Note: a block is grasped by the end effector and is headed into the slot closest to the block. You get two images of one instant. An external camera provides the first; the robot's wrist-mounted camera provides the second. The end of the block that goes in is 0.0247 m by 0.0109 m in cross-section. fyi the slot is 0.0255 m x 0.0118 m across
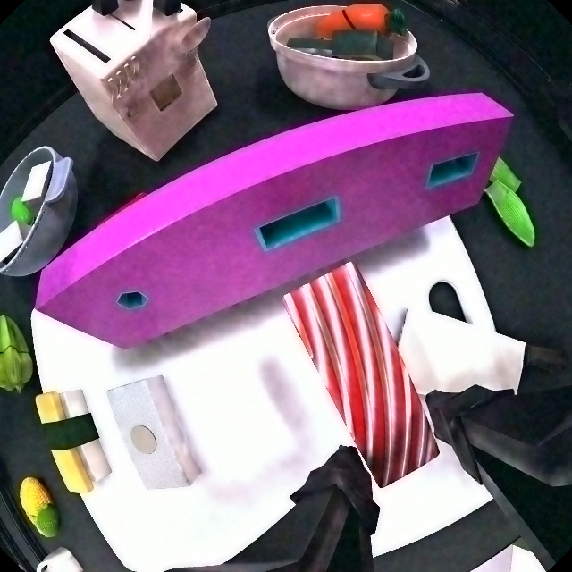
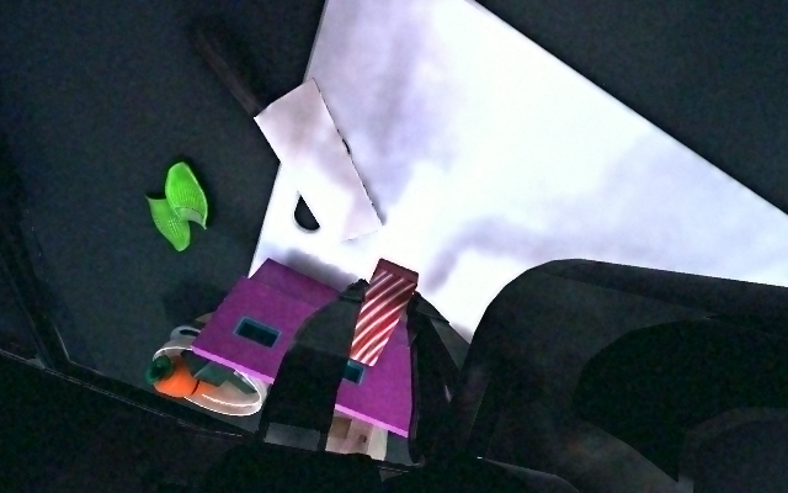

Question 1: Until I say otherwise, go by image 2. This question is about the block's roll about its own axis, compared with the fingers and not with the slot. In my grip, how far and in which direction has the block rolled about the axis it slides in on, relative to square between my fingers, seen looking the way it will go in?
9° clockwise
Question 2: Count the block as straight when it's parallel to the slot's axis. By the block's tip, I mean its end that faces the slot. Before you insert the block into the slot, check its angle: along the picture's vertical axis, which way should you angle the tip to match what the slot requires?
Up
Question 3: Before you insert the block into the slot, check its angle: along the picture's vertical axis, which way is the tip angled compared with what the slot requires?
Down
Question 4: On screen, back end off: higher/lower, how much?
Higher, 23°
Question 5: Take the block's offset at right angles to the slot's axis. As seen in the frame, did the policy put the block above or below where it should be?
Above
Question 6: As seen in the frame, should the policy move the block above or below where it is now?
Below
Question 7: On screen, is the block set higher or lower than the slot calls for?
higher
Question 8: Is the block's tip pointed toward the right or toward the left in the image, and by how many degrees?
Toward the left, 2°
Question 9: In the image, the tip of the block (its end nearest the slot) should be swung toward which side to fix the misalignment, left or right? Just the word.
right
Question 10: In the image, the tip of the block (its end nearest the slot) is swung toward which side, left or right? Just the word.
left
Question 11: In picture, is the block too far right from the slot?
Yes
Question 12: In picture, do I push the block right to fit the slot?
No
